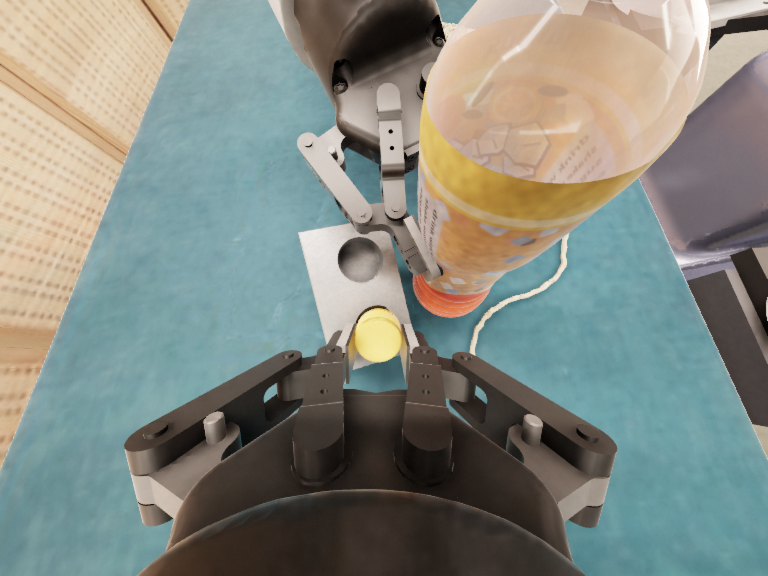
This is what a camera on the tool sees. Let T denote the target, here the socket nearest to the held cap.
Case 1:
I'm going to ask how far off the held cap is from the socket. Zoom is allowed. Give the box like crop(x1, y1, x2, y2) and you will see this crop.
crop(320, 270, 420, 370)
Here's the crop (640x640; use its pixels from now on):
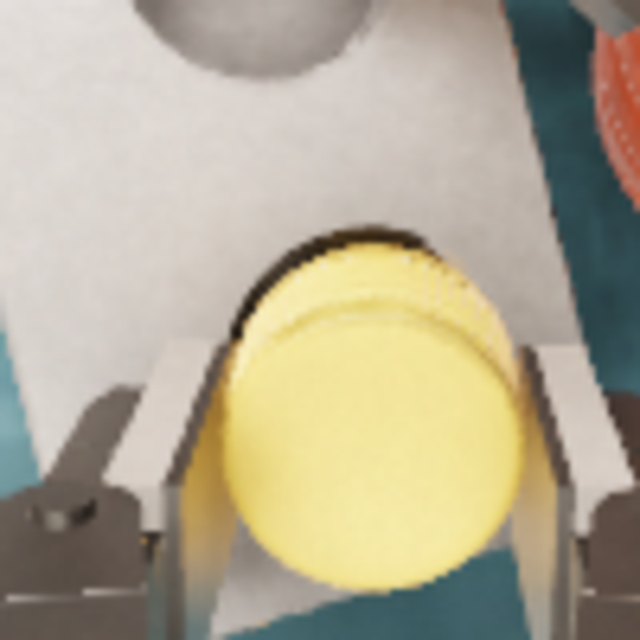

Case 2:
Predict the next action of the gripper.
Swing the held cap's tail end 12 deg right and 11 deg up in the image, pivoting on its leading end. Then slide it straight in.

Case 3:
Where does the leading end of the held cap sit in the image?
(375, 380)

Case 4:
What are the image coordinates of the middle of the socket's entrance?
(368, 370)

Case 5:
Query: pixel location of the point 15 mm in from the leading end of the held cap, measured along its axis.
(374, 432)

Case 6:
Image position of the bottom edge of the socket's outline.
(368, 516)

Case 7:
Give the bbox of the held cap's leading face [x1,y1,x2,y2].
[236, 246, 513, 510]

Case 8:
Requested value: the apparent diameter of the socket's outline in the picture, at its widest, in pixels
293

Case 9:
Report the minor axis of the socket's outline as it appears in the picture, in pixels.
280

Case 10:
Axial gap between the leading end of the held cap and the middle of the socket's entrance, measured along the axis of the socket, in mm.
Can't tell exactly from nearly end-on: probably 0 to 18 mm. A look from the side would settle it.

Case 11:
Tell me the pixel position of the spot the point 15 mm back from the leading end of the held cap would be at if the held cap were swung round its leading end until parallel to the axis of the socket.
(405, 404)

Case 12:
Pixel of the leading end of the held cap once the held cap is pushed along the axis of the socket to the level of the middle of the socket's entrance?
(362, 370)

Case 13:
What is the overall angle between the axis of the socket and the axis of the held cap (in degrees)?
16

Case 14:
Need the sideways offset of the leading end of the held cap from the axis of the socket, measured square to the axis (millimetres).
0.7
